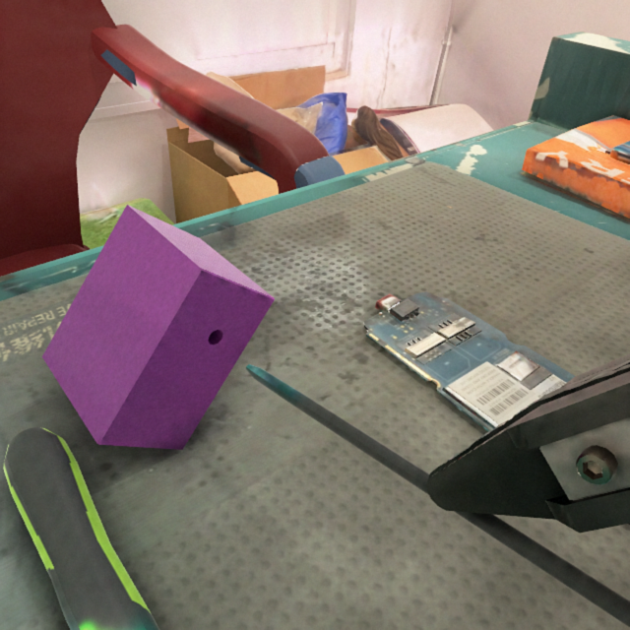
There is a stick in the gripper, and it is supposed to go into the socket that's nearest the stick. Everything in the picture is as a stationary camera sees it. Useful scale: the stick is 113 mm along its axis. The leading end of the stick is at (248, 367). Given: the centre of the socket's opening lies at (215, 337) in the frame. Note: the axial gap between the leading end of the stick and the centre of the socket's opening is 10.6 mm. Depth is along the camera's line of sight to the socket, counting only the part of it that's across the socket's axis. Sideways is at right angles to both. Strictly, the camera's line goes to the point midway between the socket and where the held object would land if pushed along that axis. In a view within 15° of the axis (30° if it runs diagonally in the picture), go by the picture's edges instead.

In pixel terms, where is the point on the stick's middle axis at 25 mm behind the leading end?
(311, 408)

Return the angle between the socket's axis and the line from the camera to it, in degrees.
47

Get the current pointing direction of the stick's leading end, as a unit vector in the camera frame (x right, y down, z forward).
[-0.73, -0.37, 0.57]

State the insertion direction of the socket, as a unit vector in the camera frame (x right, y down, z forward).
[-0.63, -0.49, 0.60]

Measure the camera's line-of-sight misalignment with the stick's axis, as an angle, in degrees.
52

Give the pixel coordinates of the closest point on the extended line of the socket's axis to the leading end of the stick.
(235, 356)

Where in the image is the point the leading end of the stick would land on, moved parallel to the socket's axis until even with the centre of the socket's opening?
(228, 347)

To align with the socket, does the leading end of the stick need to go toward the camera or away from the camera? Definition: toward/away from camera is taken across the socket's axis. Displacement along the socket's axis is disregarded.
Toward

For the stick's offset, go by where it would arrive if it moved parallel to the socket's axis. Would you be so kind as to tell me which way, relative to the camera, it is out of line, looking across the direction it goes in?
Away from the camera

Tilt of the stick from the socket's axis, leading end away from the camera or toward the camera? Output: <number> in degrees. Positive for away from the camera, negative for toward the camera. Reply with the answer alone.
0

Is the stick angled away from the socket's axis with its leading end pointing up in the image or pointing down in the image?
Down
